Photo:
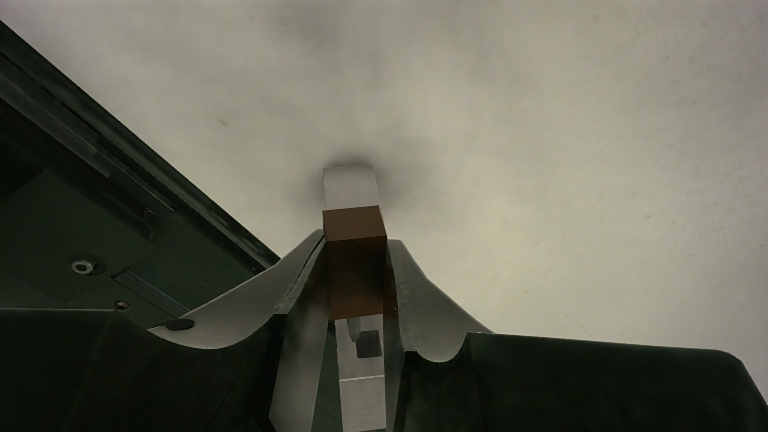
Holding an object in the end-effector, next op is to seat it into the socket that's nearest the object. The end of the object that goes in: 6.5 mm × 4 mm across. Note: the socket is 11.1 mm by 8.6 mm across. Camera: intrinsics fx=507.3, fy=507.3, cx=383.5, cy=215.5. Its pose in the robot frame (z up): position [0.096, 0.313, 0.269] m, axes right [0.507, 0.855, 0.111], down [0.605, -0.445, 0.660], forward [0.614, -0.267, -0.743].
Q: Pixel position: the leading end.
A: [353, 338]

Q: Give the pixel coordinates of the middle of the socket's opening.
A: [368, 343]

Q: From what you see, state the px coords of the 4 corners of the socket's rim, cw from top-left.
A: [354, 332], [378, 329], [382, 356], [357, 358]

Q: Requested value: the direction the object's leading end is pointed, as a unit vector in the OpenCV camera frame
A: [-0.03, 0.75, 0.66]

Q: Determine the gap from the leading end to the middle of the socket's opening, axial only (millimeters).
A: 3.3

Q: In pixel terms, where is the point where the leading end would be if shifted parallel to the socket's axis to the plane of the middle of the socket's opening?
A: [353, 343]

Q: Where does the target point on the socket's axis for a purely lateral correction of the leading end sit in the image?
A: [368, 338]

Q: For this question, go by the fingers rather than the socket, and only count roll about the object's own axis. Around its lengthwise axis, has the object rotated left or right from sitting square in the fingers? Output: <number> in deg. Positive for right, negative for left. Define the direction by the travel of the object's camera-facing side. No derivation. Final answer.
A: 12

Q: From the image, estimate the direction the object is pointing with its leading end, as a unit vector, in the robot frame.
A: [0.84, -0.54, 0.00]

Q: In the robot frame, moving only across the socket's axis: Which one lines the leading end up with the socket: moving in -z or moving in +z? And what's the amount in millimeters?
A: 0.6 mm +z

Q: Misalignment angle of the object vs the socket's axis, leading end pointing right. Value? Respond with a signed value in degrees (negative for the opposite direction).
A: -1

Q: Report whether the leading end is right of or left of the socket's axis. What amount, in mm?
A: 5.0 mm left

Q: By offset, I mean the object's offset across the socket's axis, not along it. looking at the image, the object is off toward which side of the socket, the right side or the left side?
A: the left side

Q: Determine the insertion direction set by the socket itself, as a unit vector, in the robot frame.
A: [0.85, -0.52, 0.00]

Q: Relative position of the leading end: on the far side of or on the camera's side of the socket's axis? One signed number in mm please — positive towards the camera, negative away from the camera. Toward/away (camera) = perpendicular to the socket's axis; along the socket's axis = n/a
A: -0.3
